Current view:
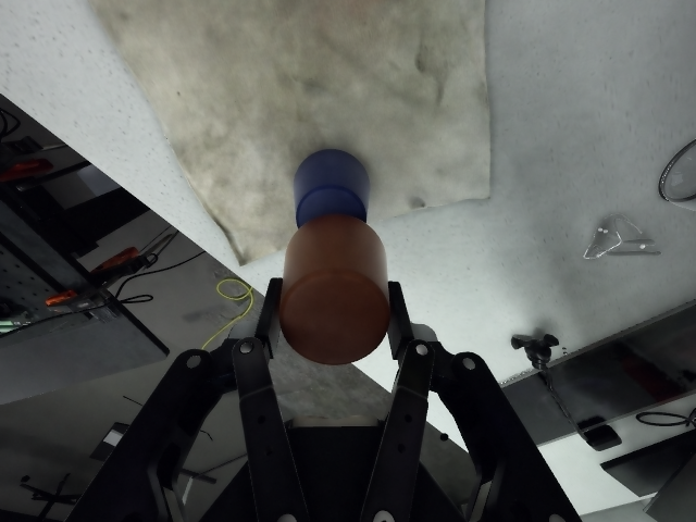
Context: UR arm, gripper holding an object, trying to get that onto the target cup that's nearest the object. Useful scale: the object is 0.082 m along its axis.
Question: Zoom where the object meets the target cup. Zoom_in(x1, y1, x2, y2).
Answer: zoom_in(140, 100, 420, 380)
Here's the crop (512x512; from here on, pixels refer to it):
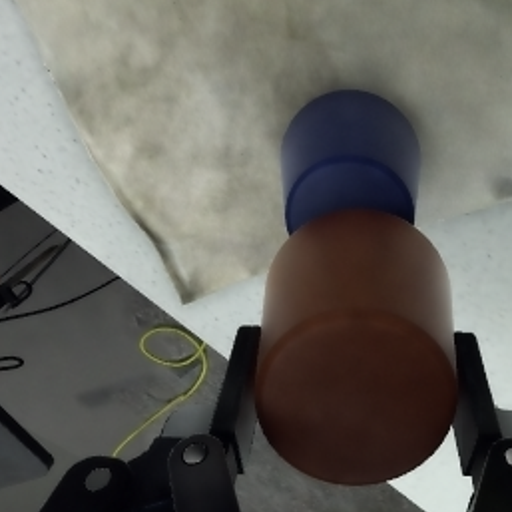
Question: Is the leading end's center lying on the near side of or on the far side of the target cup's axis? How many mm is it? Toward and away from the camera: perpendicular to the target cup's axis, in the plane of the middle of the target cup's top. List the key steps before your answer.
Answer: Leading end at [358, 300], target cup at [350, 221]
Gap along the axis ≈ 11.7 mm
Pushed straight on, it lands at [358, 286]
Its miss has a component of 64.8 px to the far side
Scale that way ≈ 2.1 px/mm
Offset = 64.8 / 2.1 = 30.9 mm
So: Far side, 30.9 mm
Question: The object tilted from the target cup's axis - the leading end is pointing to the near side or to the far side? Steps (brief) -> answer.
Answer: Leading end at [358, 300]
50 mm back along its center line: [357, 352]
If it were straight, that would be at [360, 380]
The difference has a component of 25.3 px to the near side
At about 2.35 px/mm, that's 25.3 / 2.35 = 10.8 mm
Its rear end leans asin(10.8 / 50) = 12° that way, so its leading end points to the far side
So: Far side
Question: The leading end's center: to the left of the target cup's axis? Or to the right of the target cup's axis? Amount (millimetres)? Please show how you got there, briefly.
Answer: Leading end at [358, 300], target cup at [350, 221]
Gap along the axis ≈ 11.7 mm
Pushed straight on, it lands at [358, 286]
Its miss has a component of 8.1 px right
Scale that way ≈ 2.34 px/mm
Offset = 8.1 / 2.34 = 3.5 mm
So: Right, 3.5 mm
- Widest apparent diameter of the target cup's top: 129 px
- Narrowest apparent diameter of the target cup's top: 117 px
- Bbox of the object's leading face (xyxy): [266, 208, 450, 381]
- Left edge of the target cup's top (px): [285, 220]
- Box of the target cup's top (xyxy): [285, 158, 414, 276]
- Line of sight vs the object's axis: 20 degrees
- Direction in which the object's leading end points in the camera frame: [-0.04, -0.33, 0.94]
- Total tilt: 12 degrees
